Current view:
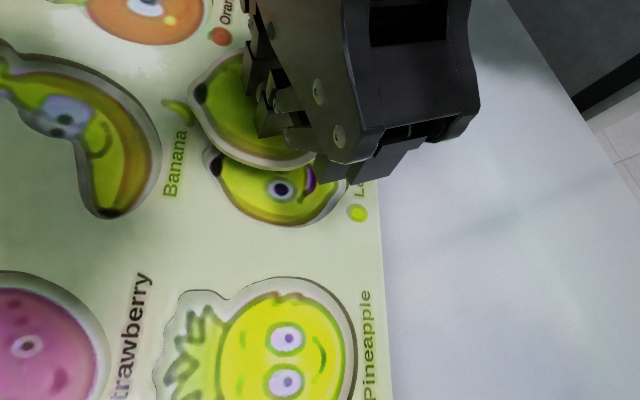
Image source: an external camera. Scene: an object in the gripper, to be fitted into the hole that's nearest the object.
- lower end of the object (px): (269, 109)
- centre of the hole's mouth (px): (281, 166)
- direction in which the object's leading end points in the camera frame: [-0.29, 0.24, 0.93]
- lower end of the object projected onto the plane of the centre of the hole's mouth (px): (263, 125)
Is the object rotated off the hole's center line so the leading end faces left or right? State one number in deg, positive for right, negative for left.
0.7
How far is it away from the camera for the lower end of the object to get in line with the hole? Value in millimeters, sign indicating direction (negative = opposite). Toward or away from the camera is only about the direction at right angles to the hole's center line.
-13.6
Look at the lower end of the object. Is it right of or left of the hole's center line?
left
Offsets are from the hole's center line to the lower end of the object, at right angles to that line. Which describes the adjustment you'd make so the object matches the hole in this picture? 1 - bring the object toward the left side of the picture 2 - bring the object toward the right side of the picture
2
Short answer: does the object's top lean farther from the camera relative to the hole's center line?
no
